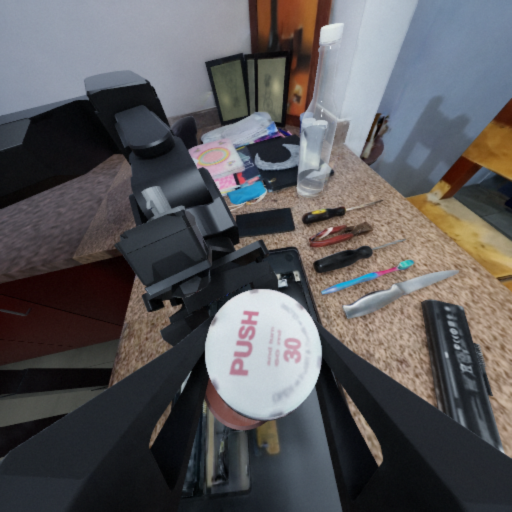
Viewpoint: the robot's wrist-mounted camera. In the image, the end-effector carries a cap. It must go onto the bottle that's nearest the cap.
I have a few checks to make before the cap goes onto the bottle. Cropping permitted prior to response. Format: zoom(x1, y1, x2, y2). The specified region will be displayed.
zoom(170, 270, 410, 510)
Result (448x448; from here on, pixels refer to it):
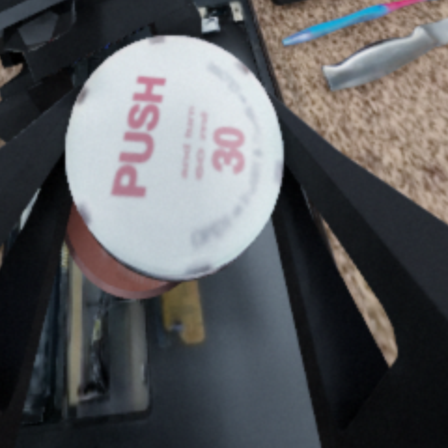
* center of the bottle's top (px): (137, 184)
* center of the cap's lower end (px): (172, 142)
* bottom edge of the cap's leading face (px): (175, 282)
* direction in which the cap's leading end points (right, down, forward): [0.02, 0.67, 0.74]
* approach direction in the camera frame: [0.13, 0.55, 0.83]
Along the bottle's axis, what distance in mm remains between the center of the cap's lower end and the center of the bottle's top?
Unclear from nearly end-on: roughly 0 to 11 mm. A look from the side would settle it.
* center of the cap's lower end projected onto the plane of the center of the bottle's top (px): (175, 145)
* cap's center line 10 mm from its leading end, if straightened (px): (168, 138)
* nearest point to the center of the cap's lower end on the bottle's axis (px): (131, 184)
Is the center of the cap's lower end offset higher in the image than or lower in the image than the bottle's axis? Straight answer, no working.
higher
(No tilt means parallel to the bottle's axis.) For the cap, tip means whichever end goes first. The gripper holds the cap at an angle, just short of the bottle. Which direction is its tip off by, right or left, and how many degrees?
Left, 6 degrees
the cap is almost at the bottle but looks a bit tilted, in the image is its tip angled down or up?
its tip is angled down.
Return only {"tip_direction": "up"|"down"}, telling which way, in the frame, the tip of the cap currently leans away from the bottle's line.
{"tip_direction": "down"}
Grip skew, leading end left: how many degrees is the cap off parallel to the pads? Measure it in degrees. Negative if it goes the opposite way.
-1
